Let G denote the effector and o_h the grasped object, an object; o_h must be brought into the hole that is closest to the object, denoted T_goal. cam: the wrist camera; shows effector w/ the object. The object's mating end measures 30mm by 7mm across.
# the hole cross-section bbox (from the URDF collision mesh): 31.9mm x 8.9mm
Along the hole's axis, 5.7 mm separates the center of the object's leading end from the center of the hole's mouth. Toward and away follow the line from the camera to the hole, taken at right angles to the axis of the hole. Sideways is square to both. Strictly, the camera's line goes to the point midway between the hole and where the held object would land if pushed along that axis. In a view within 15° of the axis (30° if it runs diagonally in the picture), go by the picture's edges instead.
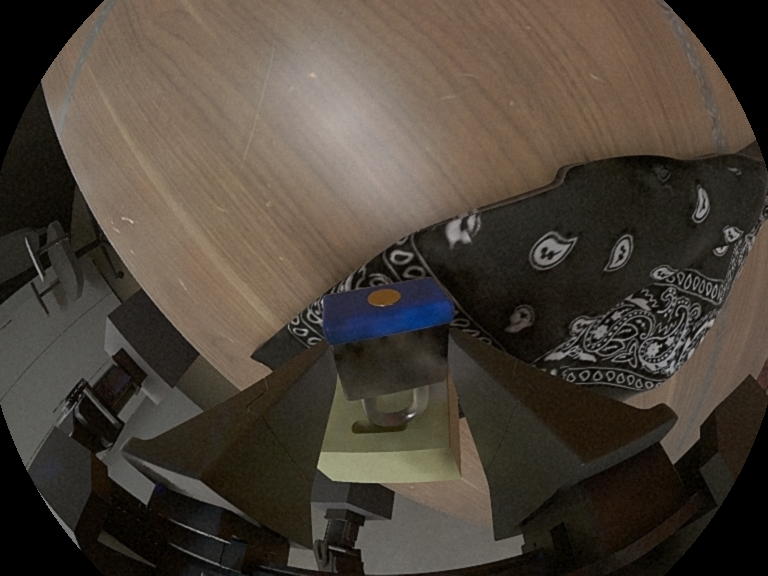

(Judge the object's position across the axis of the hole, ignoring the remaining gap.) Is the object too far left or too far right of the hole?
right

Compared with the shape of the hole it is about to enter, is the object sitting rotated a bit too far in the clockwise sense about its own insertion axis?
No

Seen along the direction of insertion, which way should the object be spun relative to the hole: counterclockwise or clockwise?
It should be spun clockwise.

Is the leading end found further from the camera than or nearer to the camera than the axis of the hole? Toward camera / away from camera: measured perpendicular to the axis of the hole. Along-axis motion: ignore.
Nearer

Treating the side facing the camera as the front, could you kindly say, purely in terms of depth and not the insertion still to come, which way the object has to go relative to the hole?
Toward the back

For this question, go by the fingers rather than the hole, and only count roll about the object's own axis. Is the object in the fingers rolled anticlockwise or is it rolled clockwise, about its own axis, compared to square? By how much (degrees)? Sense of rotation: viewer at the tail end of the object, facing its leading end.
Anticlockwise, 10°

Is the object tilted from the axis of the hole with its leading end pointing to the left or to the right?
Left

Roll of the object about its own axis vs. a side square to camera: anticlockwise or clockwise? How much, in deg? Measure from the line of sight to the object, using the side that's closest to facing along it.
Anticlockwise, 8°

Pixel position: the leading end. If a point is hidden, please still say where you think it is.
(398, 422)

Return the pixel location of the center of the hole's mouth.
(379, 425)

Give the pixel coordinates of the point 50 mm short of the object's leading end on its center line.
(389, 345)

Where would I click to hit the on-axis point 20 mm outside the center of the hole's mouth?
(364, 404)

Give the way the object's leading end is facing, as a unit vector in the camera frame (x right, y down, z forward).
[0.10, 0.88, 0.46]

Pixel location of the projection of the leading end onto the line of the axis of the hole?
(375, 420)

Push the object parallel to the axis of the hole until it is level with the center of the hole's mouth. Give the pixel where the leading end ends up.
(401, 428)

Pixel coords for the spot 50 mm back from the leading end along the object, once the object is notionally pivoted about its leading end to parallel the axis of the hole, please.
(359, 350)

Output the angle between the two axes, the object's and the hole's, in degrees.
13°
